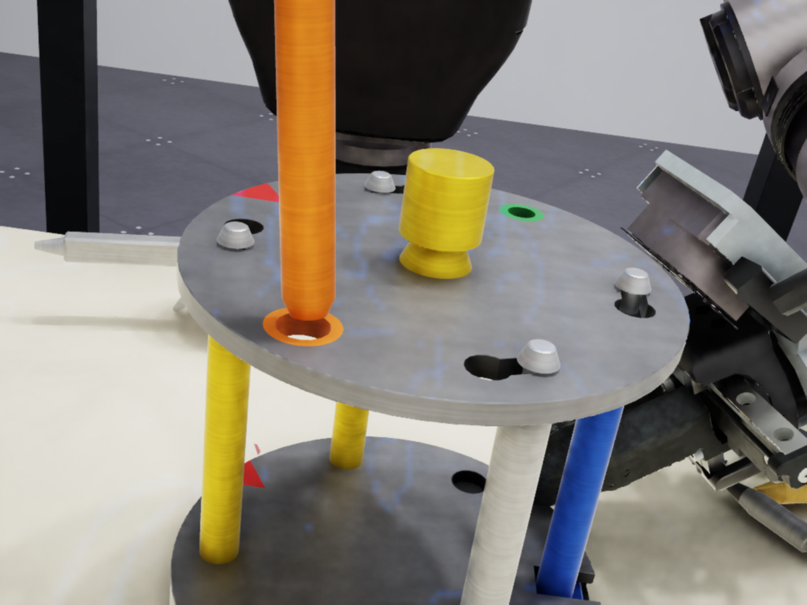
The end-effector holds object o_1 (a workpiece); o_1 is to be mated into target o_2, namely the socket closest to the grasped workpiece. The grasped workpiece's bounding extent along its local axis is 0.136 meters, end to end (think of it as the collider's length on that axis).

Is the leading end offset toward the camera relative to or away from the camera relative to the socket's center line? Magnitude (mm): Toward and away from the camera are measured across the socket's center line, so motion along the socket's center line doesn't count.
Away, 0.1 mm
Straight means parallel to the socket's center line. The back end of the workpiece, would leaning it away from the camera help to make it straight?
No
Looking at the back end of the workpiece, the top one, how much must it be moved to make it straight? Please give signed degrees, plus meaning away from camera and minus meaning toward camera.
-5.9°
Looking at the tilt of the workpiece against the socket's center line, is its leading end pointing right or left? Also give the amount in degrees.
Right, 5.7 deg
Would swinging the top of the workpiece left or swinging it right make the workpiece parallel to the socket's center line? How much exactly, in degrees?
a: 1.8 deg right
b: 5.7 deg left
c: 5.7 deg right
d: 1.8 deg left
c
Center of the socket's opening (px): (303, 325)
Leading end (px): (308, 313)
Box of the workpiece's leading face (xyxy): [286, 305, 330, 321]
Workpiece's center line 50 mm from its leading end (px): (305, 86)
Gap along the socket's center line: 3.2 mm
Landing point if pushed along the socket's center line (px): (307, 326)
